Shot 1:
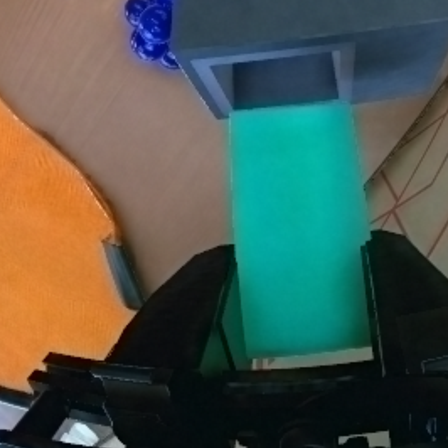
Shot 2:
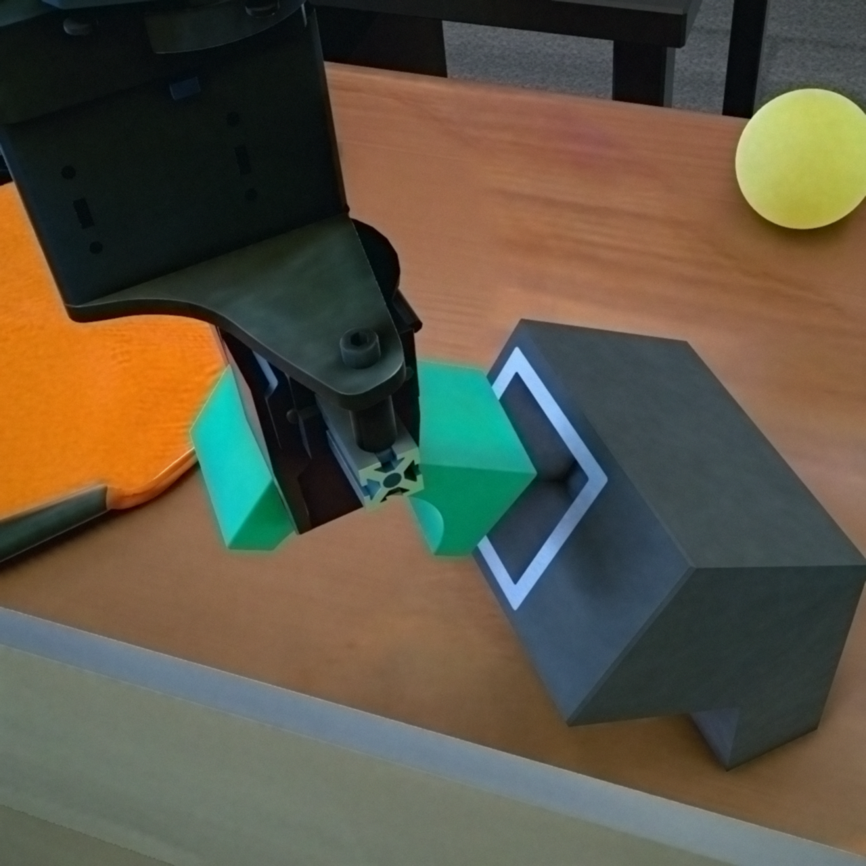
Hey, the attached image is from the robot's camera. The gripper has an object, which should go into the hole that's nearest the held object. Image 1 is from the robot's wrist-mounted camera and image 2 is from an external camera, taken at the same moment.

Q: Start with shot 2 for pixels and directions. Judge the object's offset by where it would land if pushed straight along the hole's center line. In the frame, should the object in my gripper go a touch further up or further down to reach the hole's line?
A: down
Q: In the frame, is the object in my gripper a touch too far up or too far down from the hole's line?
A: up
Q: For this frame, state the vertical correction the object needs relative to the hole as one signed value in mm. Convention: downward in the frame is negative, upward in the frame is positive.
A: -2.9 mm
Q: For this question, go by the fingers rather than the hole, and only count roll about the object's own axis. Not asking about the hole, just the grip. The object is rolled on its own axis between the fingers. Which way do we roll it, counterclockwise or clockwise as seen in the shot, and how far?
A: Counterclockwise, 8°
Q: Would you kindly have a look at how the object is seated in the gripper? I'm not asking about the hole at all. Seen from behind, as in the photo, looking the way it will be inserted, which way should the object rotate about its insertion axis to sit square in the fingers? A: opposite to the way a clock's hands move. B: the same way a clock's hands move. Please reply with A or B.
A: A
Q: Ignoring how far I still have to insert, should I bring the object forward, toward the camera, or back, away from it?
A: I should bring it back.
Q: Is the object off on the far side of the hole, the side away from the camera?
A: No
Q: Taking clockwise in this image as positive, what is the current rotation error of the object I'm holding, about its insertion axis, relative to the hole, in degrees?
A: +5°
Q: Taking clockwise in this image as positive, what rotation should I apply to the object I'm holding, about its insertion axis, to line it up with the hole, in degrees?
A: -5°
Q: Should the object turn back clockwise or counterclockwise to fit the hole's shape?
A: counterclockwise
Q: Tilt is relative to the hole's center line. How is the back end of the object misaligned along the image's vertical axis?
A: Tilted up
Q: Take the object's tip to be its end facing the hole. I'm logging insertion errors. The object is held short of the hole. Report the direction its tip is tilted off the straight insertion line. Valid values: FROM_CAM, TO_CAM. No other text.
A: FROM_CAM
